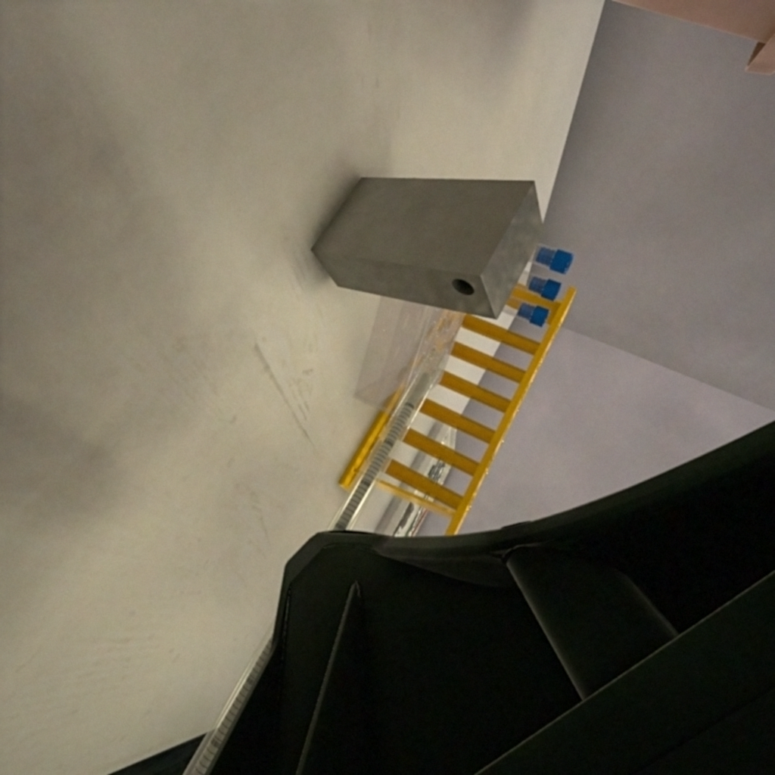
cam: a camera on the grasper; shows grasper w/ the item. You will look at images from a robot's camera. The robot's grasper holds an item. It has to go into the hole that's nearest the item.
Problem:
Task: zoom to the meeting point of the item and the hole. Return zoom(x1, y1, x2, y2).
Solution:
zoom(300, 240, 540, 480)
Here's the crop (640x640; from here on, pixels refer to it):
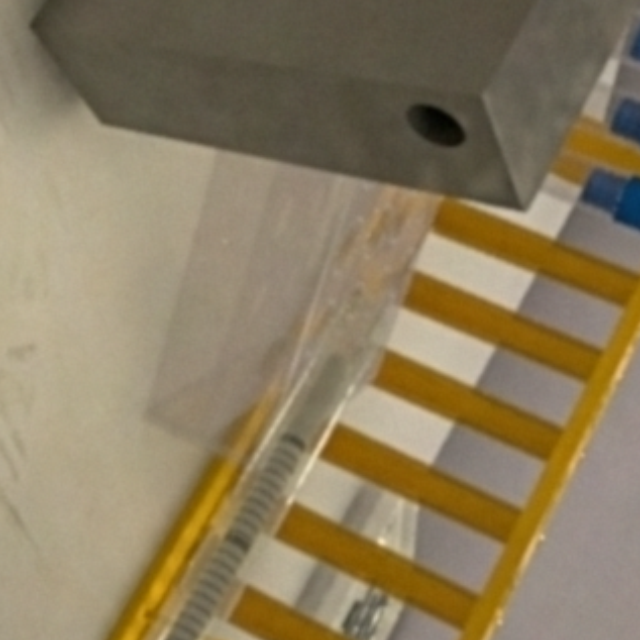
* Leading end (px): (371, 306)
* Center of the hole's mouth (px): (435, 126)
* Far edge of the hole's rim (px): (427, 141)
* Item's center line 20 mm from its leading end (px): (290, 448)
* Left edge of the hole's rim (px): (406, 110)
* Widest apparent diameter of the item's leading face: 50 px
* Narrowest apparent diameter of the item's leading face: 24 px
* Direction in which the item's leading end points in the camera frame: [0.48, -0.79, 0.38]
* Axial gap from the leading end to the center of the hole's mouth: 27.9 mm
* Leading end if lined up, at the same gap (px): (331, 307)
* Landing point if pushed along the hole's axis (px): (478, 116)
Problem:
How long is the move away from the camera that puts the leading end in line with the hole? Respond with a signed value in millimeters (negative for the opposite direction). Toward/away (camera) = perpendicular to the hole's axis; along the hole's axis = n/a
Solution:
6.6
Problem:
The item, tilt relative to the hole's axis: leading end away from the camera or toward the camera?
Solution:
Away
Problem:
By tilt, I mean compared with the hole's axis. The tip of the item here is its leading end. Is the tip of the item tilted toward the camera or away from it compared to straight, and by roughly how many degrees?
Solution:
Away from the camera, 7°
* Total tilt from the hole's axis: 7 degrees
